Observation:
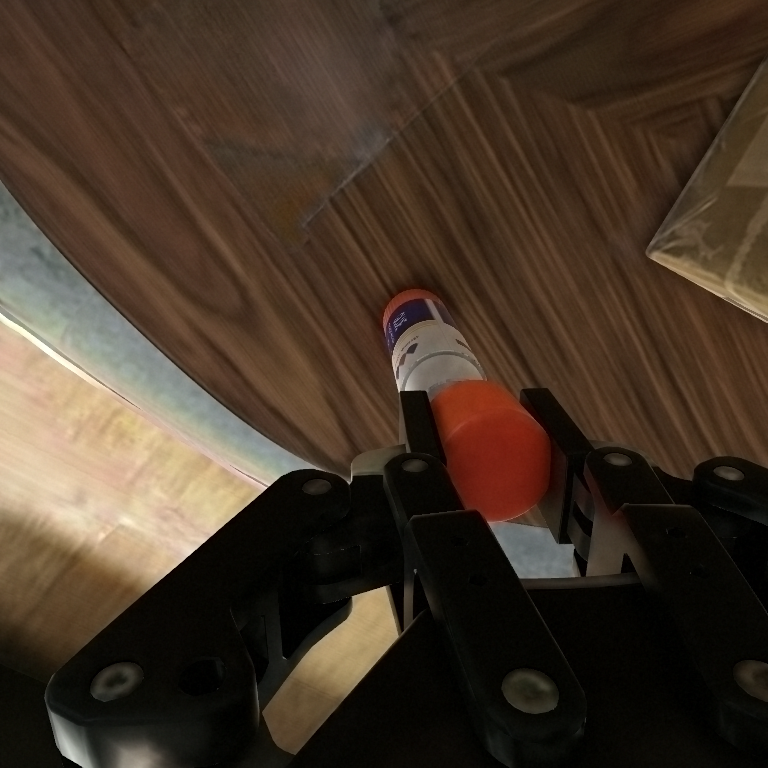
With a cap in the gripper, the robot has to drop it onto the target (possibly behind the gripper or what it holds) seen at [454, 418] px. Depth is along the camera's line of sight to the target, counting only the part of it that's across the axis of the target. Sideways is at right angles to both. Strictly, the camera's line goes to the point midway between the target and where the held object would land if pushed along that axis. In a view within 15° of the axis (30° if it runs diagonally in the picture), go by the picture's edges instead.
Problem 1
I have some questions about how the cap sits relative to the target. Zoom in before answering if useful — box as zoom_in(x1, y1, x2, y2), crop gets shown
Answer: zoom_in(340, 290, 540, 490)
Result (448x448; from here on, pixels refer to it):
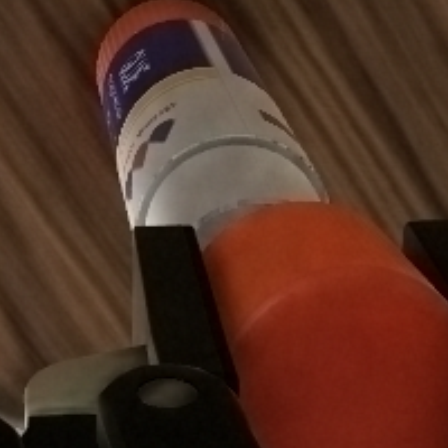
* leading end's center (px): (296, 315)
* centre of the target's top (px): (257, 287)
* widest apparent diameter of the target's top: 195 px
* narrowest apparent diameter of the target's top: 174 px
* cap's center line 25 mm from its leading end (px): (349, 397)
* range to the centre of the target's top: 18.5 cm
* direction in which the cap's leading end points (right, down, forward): [-0.08, -0.25, 0.96]
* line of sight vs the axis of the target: 26 degrees
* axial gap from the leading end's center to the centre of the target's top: 14 mm
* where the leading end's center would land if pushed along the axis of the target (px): (274, 265)
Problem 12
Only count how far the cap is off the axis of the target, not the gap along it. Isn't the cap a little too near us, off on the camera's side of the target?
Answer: Yes
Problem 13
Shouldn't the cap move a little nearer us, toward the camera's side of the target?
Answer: No
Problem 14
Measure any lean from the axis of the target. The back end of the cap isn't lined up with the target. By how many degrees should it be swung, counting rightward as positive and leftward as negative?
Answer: -3°
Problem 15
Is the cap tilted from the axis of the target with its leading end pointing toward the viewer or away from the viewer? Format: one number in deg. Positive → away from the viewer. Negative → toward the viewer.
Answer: 6
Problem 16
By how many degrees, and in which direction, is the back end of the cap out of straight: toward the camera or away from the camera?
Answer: 6°, toward the camera
